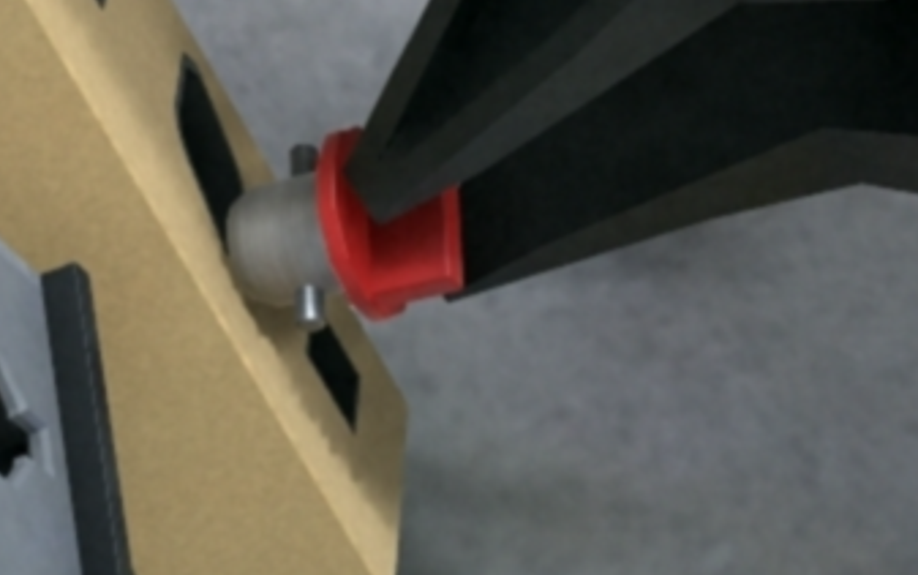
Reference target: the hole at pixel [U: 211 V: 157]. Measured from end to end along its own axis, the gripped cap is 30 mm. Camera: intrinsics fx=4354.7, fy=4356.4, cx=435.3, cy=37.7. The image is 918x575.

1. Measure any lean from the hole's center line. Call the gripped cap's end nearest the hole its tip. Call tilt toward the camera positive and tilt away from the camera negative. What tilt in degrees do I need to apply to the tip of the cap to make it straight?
+5.2°

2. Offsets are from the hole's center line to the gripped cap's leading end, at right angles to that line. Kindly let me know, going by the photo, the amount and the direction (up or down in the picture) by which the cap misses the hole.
Down, 13.7 mm

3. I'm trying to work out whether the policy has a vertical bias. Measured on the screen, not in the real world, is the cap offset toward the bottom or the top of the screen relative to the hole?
Bottom

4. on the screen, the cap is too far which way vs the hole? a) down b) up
a

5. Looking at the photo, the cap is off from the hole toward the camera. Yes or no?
Yes

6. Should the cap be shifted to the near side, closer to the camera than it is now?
No

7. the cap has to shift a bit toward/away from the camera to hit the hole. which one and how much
away, 6.6 mm

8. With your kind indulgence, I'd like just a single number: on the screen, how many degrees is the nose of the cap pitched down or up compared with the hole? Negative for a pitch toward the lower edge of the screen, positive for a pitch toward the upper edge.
+8.3°

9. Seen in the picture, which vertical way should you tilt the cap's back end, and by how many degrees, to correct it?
Up, 8.3°

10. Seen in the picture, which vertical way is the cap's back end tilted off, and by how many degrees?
Down, 8.3°
